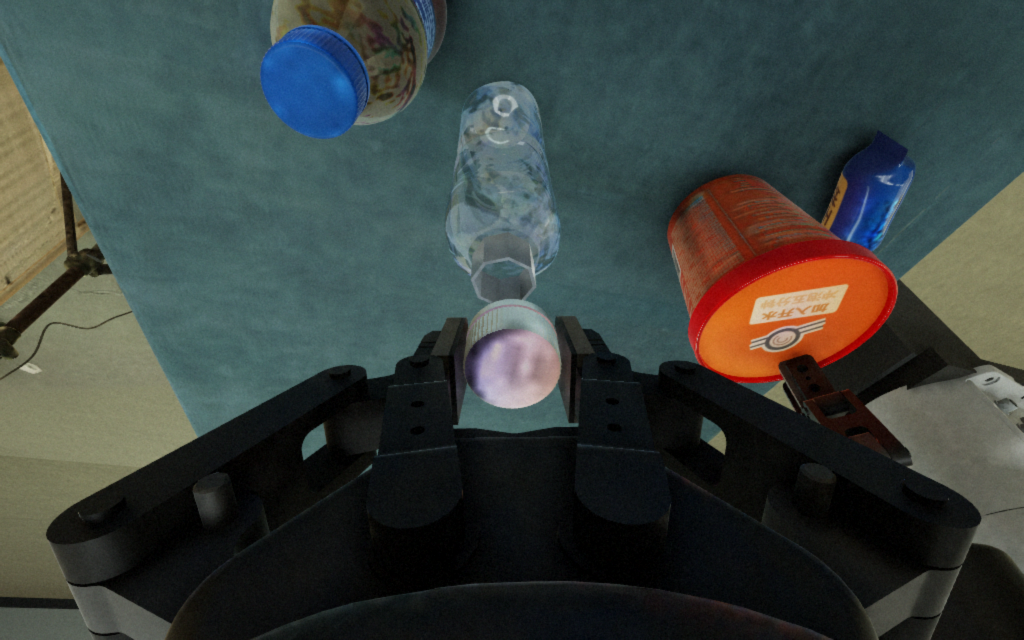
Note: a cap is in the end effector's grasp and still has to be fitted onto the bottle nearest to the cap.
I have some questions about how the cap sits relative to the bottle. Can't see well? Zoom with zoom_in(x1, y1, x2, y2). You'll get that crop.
zoom_in(410, 200, 660, 450)
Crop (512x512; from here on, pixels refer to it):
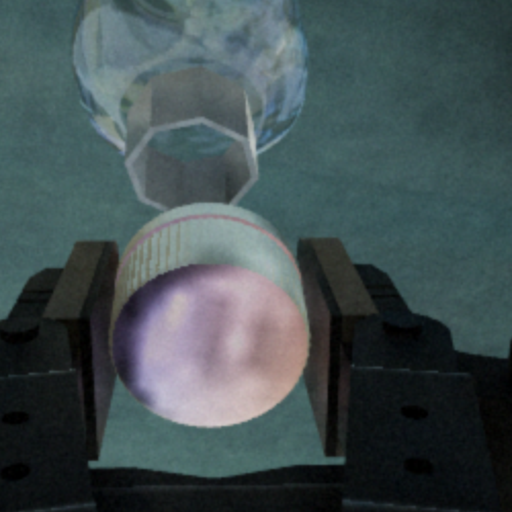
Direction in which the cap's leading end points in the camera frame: [-0.01, -0.46, 0.89]
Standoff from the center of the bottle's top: 30.8 mm
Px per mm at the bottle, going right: 5.0
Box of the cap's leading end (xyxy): [116, 202, 300, 361]
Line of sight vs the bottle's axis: 40.6 degrees
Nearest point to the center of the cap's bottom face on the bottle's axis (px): (193, 285)

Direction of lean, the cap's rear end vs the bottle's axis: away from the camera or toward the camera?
Toward

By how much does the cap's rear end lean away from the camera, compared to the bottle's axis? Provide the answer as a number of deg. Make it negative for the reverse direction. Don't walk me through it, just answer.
-18.2
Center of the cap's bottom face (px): (208, 285)
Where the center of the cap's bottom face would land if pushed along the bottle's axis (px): (205, 171)
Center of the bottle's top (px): (192, 170)
